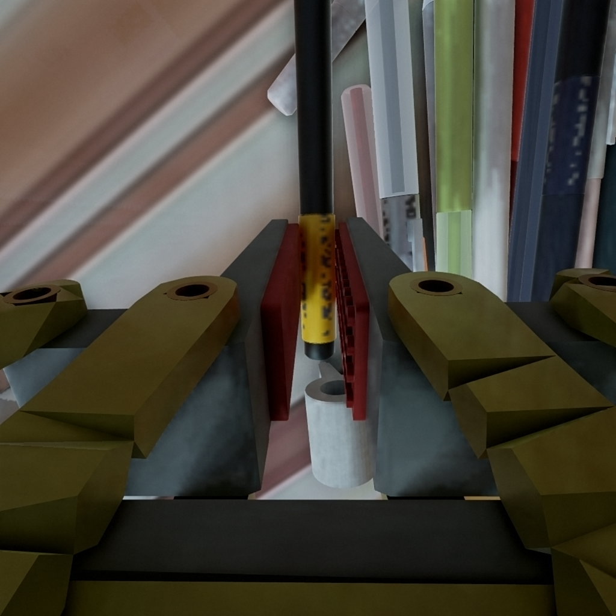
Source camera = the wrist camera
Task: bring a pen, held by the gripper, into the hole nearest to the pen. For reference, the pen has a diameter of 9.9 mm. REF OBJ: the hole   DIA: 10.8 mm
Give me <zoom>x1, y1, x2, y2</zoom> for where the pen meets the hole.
<zoom>220, 210, 410, 400</zoom>
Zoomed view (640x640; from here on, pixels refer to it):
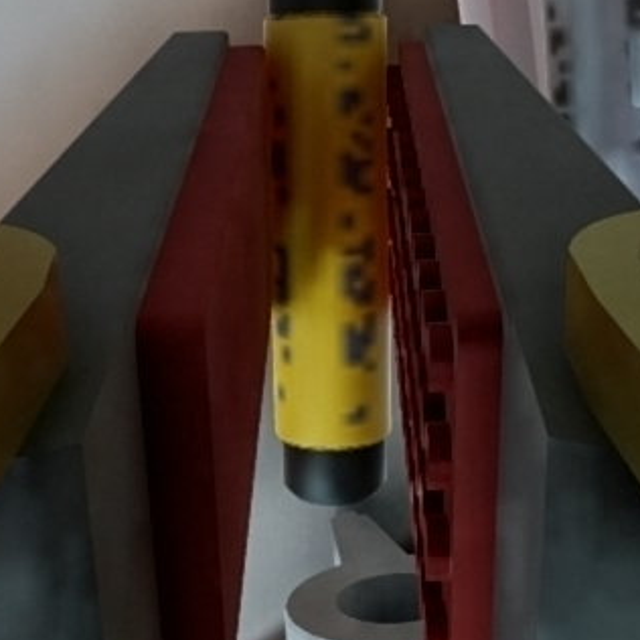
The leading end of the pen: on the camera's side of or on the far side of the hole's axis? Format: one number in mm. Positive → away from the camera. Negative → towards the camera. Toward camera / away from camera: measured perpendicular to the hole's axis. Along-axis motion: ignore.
0.7
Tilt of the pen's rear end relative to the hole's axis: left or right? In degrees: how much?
4 degrees right
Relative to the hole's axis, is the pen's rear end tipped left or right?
Right
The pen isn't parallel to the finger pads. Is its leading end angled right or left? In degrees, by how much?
0 degrees
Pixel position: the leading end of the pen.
[334, 492]
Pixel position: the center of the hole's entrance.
[396, 597]
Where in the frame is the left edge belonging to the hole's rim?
[335, 602]
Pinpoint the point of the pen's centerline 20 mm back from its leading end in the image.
[329, 266]
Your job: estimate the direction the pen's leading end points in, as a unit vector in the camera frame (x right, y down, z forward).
[0.03, 0.98, 0.21]
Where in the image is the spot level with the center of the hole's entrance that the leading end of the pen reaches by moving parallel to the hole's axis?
[344, 598]
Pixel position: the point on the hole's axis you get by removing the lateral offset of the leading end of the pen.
[388, 490]
